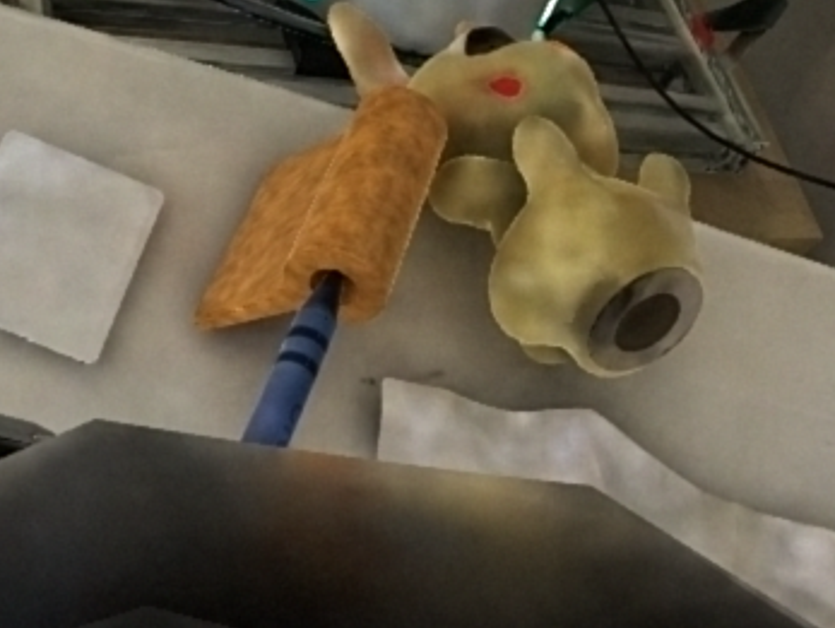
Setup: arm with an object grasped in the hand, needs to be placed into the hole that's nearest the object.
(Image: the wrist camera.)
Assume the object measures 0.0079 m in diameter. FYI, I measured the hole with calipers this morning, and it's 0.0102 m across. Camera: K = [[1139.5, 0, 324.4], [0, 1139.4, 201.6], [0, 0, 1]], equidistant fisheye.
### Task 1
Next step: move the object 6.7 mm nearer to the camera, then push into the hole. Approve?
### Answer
Not yet. That move goes the wrong way. Move the object 6.7 mm further from the camera. Then guide it straight in.

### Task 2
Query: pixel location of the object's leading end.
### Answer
(336, 274)

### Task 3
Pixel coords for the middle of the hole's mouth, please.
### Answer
(333, 287)

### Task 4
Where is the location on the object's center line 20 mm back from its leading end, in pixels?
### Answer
(303, 352)

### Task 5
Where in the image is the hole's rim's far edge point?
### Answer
(327, 302)

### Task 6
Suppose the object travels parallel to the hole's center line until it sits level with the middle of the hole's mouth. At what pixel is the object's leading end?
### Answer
(340, 266)

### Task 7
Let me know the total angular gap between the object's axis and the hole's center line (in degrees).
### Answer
0

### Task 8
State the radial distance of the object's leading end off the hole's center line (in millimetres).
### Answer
6.7
